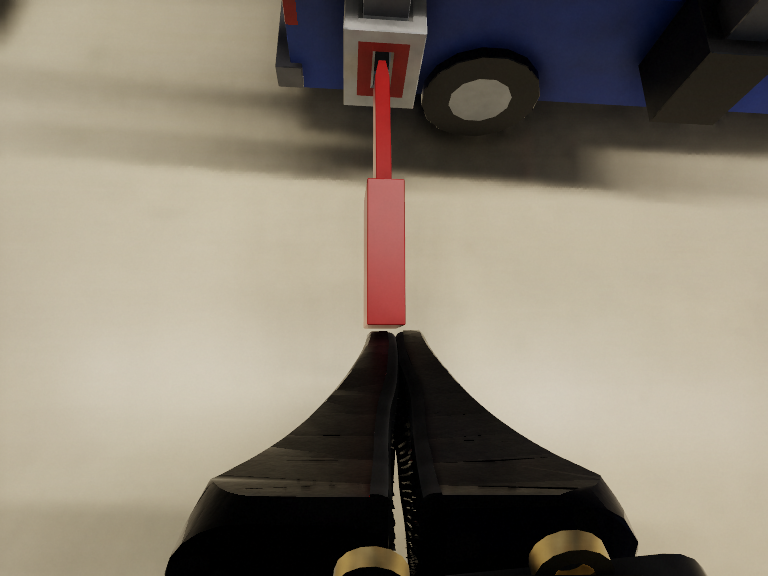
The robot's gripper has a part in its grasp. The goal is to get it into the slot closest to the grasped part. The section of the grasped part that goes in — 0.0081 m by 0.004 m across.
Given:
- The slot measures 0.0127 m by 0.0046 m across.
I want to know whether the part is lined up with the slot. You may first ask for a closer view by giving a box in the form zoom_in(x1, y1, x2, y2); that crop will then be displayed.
zoom_in(310, 0, 490, 180)
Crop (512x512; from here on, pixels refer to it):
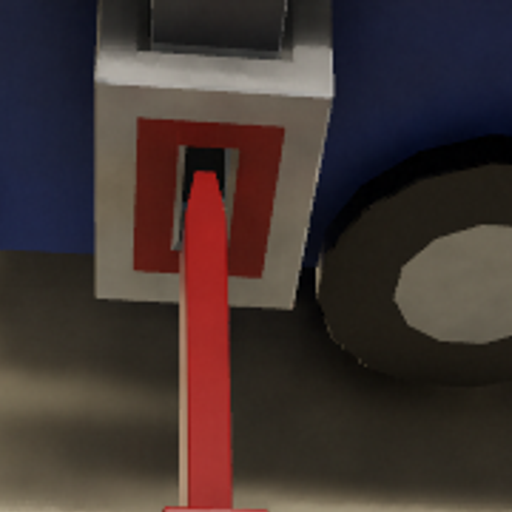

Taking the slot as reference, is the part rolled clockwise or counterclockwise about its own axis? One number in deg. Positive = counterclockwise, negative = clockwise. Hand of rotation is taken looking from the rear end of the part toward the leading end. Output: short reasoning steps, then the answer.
Across its leading end, its midline runs from (190, 186) to (215, 188)
Matched to the slot, that would run from (190, 186) to (215, 188)
So it's rolled about 0°
Answer: 0

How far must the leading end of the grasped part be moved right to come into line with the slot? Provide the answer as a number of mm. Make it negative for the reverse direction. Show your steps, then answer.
Leading end at (202, 187), slot at (204, 202)
Gap along the axis ≈ 3.1 mm
Pushed straight in, it lands at (203, 161)
Its miss has a component of 1.6 px left
Scale that way ≈ 10.08 px/mm
Offset = 1.6 / 10.08 = 0.2 mm
Answer: 0.2

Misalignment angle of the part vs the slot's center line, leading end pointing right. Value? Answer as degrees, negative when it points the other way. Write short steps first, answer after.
Leading end at (202, 187)
30 mm back along its center line: (203, 485)
If it were straight, that would be at (197, 456)
The difference has a component of 6.5 px right
At about 10.86 px/mm, that's 6.5 / 10.86 = 0.6 mm
Its rear end leans asin(0.6 / 30) = 1° that way, so its leading end points left
Answer: -1

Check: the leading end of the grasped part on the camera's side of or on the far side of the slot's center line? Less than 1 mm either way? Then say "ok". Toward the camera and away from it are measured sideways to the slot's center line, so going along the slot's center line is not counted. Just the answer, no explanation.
camera's side

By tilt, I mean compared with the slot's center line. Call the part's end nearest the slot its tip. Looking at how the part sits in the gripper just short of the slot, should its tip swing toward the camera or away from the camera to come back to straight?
Its tip should swing 11° away from the camera.
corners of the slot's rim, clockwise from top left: (183, 150), (235, 153), (222, 249), (175, 246)
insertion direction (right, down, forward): [0.01, -0.95, 0.32]
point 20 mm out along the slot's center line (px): (200, 369)
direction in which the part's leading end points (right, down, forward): [0.00, -0.99, 0.13]
